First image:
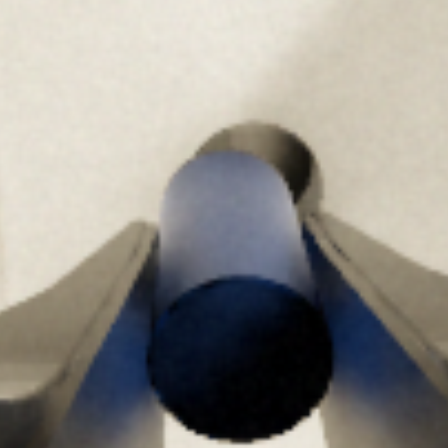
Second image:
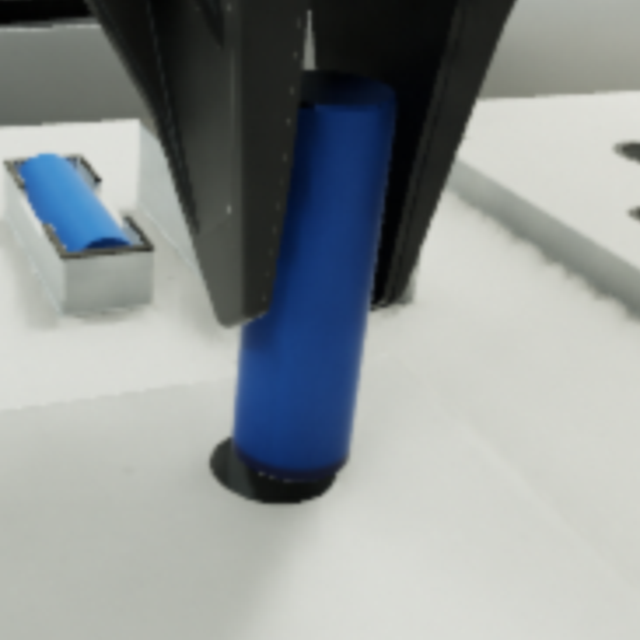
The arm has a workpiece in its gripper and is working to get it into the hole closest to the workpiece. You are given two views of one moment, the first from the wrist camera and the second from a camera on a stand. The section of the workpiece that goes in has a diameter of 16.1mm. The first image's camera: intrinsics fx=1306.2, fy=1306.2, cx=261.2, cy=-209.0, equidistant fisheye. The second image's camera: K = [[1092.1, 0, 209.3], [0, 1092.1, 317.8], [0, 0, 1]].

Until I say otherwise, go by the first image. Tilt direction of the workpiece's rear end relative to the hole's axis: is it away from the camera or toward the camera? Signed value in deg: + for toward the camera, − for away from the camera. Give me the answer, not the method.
0
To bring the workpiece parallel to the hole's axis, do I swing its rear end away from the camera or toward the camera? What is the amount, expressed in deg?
0°
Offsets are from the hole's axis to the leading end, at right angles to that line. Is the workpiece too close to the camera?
No.
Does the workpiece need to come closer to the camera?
Yes.
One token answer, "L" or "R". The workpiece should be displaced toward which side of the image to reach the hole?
R
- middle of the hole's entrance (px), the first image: [253, 189]
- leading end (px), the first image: [226, 210]
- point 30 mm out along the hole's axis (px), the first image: [266, 263]
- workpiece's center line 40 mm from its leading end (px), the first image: [235, 323]
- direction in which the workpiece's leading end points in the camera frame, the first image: [-0.05, 0.05, 1.00]
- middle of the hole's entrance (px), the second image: [273, 464]
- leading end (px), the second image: [290, 449]
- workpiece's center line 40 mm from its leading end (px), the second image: [321, 169]
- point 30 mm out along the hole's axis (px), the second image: [294, 259]
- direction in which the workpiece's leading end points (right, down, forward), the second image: [-0.06, 0.89, 0.46]
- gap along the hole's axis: 0 mm
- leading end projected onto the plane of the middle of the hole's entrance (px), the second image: [290, 450]
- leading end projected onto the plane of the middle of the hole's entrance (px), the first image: [226, 210]
